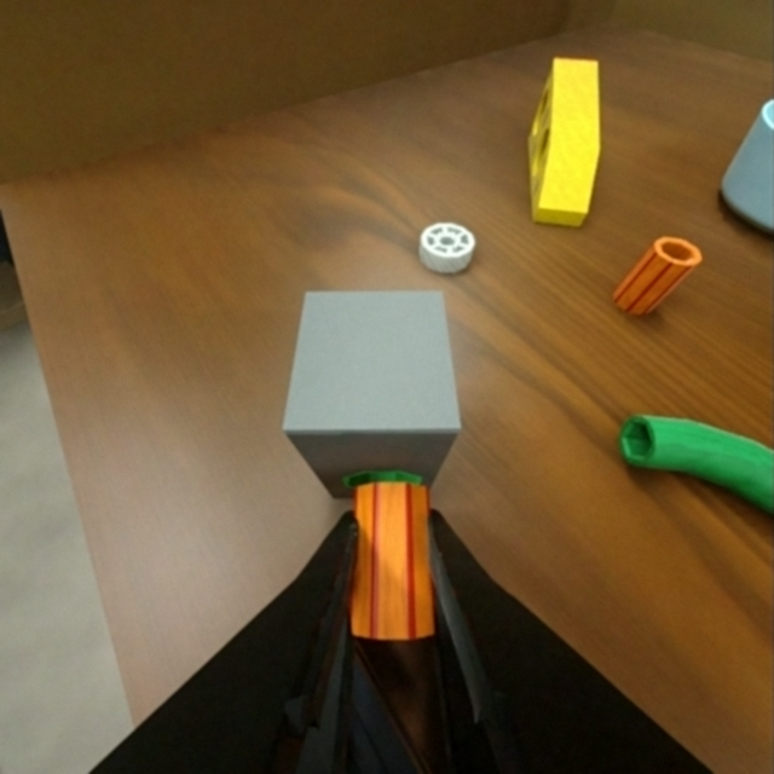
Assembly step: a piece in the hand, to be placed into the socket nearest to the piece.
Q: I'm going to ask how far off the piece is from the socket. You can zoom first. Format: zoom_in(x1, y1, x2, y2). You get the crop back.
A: zoom_in(230, 370, 530, 670)
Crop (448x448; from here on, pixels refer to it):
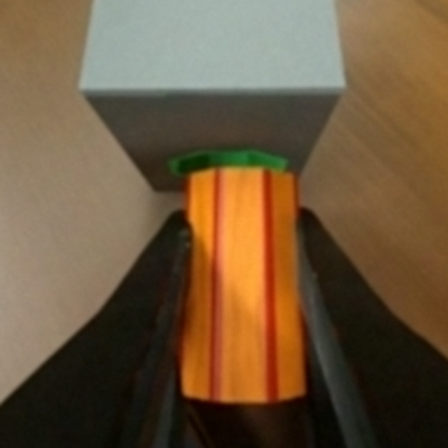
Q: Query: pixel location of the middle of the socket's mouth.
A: (227, 167)
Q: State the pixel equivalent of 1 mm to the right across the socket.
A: 4.4
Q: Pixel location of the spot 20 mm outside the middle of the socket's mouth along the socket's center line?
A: (227, 266)
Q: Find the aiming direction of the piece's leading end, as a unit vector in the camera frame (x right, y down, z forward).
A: [0.00, -0.88, 0.47]
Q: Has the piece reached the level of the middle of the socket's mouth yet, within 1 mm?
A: No
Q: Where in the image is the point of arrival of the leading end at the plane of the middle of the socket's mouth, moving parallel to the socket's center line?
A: (241, 154)
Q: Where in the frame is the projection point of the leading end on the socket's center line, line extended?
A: (227, 189)
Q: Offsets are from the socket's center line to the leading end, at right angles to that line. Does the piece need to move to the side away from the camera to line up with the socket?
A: Yes
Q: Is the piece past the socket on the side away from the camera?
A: No
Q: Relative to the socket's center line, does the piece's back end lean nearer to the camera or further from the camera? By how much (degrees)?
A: 2 degrees further
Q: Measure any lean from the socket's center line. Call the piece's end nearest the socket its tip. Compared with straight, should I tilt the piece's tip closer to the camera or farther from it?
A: Farther from the camera.
